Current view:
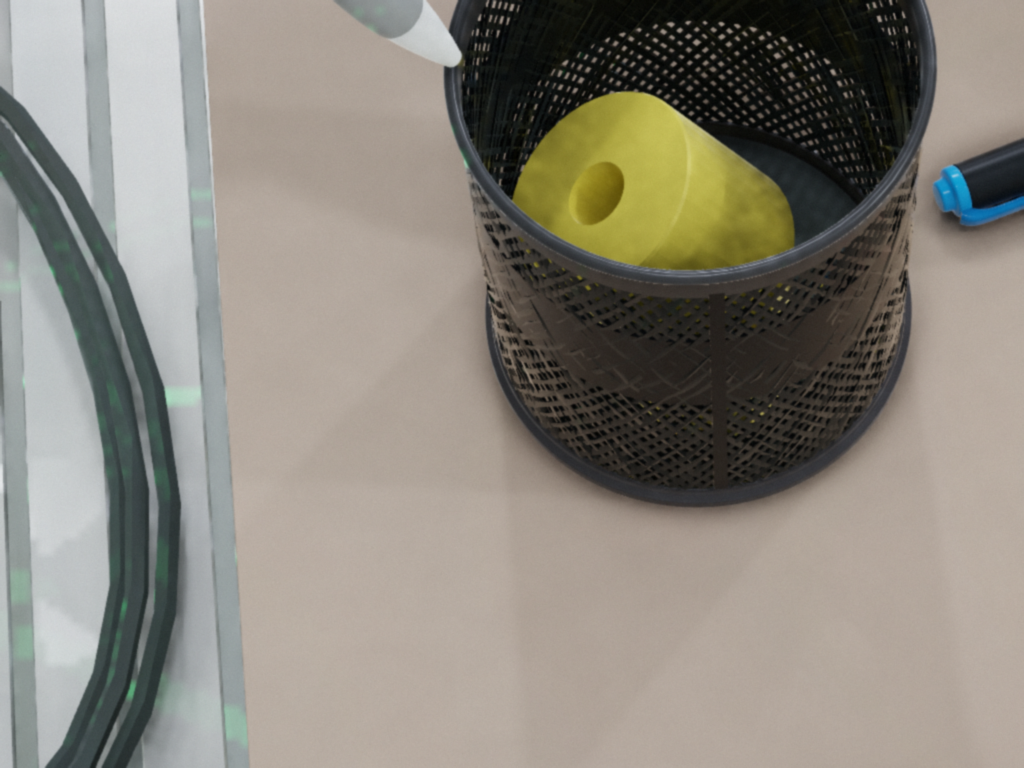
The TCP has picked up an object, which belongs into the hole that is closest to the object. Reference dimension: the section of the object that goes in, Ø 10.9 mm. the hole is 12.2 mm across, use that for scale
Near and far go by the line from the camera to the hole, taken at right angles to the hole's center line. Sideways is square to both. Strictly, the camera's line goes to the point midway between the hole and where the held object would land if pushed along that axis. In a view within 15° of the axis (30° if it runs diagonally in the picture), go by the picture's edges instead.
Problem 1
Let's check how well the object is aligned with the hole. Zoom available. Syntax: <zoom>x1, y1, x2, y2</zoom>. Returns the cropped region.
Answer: <zoom>320, 0, 760, 440</zoom>
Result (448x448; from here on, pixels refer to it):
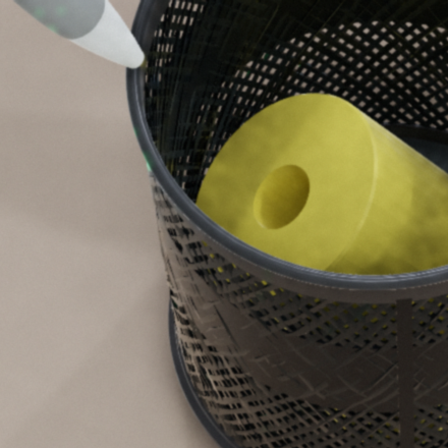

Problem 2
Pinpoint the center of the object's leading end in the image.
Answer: [136, 60]

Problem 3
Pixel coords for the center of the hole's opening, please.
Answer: [281, 197]

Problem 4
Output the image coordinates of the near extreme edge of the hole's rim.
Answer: [301, 210]

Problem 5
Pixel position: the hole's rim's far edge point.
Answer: [261, 183]

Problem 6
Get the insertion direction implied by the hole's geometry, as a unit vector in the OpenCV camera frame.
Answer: [0.62, 0.36, 0.70]

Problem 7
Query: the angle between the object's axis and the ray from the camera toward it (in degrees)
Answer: 48°

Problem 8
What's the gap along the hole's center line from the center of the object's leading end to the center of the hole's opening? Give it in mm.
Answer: 41.1 mm

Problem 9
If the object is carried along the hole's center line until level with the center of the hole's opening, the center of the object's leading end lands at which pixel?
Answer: [285, 161]

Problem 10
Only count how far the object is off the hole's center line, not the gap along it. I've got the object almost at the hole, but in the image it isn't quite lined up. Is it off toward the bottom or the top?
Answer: top

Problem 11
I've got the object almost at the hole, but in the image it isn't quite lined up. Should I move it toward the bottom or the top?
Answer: bottom

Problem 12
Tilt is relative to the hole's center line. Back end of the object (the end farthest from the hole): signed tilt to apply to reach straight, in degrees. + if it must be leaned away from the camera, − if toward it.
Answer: 2°

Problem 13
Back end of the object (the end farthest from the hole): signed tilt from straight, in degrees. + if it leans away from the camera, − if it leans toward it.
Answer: -2°

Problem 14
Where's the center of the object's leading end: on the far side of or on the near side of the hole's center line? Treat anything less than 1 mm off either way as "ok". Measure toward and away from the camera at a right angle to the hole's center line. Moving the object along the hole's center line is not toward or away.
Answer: Far side

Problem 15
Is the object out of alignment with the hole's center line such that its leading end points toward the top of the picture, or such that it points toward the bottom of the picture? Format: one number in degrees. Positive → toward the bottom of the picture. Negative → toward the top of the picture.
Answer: +4
